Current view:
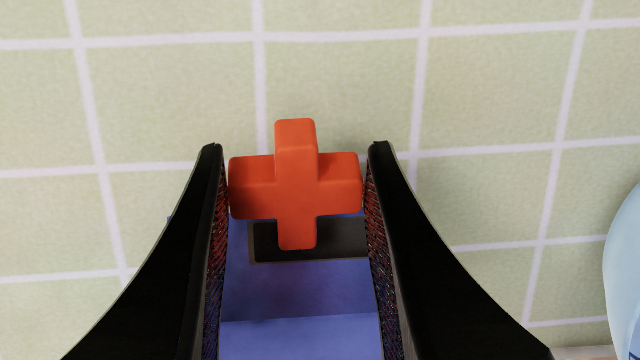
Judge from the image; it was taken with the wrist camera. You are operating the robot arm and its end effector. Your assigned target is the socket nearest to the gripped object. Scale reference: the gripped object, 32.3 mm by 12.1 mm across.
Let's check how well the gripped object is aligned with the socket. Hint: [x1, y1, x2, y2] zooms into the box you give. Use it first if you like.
[150, 60, 420, 330]
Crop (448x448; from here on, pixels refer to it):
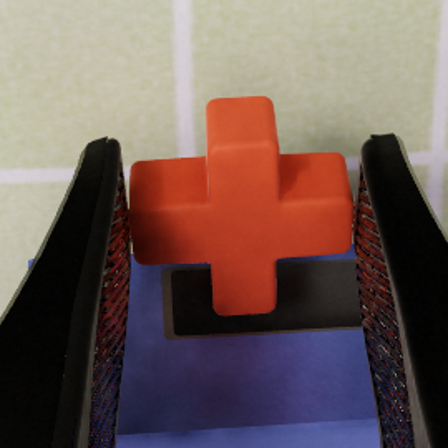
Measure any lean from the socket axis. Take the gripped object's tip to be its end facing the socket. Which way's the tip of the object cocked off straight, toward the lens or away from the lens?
Toward
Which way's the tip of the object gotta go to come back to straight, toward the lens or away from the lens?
Away
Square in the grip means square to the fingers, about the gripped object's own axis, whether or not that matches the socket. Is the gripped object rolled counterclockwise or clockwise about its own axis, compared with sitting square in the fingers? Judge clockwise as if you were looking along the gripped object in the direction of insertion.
Counterclockwise
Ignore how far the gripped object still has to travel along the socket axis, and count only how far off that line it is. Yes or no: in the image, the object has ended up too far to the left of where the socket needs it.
Yes
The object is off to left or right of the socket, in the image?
Left
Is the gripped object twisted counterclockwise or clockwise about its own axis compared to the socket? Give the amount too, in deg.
Clockwise, 1.6 degrees
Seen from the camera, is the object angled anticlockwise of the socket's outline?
No
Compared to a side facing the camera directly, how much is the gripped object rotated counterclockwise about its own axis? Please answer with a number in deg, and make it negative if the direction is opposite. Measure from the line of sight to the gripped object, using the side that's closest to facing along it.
+2.9
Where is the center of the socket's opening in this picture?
[277, 297]
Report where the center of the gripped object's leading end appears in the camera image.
[243, 290]
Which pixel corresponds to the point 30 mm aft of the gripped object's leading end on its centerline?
[241, 137]
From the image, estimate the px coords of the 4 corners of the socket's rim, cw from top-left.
[170, 270], [373, 260], [387, 324], [173, 336]
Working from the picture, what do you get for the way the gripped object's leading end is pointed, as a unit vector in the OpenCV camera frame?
[-0.02, 0.77, 0.64]
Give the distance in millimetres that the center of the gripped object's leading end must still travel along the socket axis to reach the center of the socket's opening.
1 mm
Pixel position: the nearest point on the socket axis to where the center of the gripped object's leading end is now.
[277, 291]
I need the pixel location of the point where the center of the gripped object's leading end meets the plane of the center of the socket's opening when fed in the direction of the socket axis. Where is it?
[242, 295]
